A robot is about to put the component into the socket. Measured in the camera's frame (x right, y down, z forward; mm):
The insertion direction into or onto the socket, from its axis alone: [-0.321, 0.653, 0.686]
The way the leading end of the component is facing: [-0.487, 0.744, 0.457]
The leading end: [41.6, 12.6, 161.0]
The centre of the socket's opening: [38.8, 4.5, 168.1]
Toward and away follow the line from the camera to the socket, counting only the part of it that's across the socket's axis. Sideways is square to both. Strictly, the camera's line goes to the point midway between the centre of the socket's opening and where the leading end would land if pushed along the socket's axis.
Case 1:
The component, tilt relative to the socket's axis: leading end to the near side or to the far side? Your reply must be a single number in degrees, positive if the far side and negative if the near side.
-17

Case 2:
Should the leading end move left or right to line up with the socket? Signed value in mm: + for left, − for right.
+8.6

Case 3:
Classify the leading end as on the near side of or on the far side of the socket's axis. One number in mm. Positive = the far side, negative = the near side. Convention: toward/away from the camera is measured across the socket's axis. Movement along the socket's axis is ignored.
-7.1

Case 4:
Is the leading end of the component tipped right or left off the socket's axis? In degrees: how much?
1 degree left
